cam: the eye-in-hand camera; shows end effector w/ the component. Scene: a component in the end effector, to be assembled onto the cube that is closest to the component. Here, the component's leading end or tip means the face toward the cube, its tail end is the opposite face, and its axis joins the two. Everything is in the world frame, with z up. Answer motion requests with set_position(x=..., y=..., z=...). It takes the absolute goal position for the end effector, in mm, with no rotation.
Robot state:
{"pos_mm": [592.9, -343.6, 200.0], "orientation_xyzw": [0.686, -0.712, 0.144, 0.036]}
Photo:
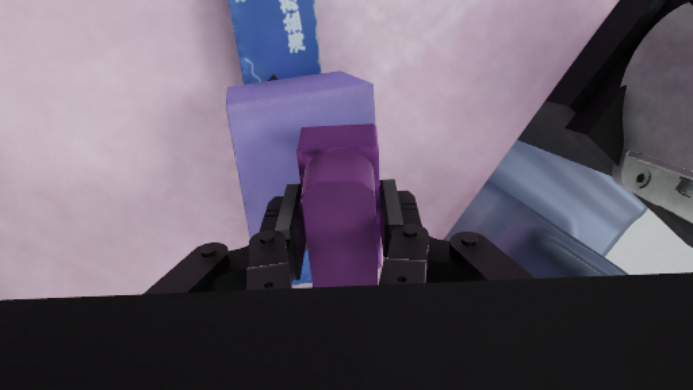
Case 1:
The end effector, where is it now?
[592.9, -343.6, 200.0]
